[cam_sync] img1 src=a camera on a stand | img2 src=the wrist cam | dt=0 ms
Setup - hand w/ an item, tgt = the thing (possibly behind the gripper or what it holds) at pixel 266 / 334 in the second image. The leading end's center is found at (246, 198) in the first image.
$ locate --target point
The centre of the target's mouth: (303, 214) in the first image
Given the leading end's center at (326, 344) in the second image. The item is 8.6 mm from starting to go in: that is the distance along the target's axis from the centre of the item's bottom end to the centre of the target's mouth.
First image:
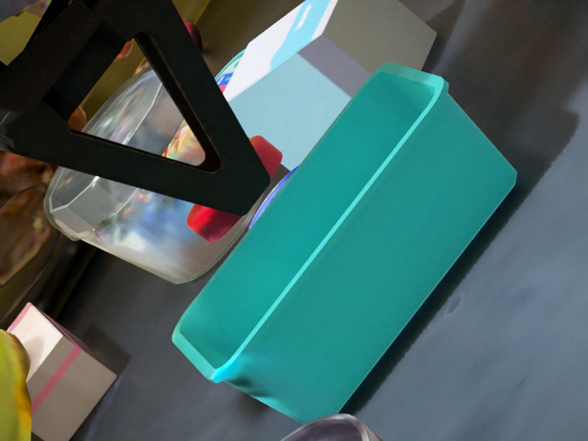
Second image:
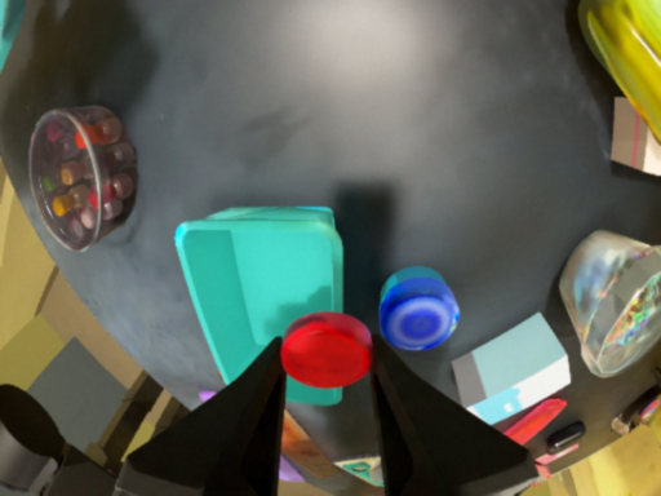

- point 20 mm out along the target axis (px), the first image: (251, 173)
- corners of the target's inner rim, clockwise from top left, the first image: (378, 69), (441, 88), (219, 374), (176, 329)
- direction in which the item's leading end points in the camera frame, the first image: [0.76, 0.62, 0.17]
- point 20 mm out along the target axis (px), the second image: (252, 367)
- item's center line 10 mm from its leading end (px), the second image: (327, 363)
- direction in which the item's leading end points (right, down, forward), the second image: [-0.02, -0.46, 0.89]
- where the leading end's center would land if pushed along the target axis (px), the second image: (329, 330)
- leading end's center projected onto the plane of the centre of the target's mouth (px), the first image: (267, 215)

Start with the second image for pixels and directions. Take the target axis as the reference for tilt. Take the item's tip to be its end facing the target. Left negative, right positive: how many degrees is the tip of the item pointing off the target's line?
-7°

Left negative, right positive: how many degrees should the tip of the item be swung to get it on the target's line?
7°

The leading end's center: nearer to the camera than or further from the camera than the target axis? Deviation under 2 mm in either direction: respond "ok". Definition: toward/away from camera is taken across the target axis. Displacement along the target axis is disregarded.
nearer

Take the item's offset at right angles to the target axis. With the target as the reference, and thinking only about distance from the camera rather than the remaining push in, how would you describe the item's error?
Closer to the camera than the target
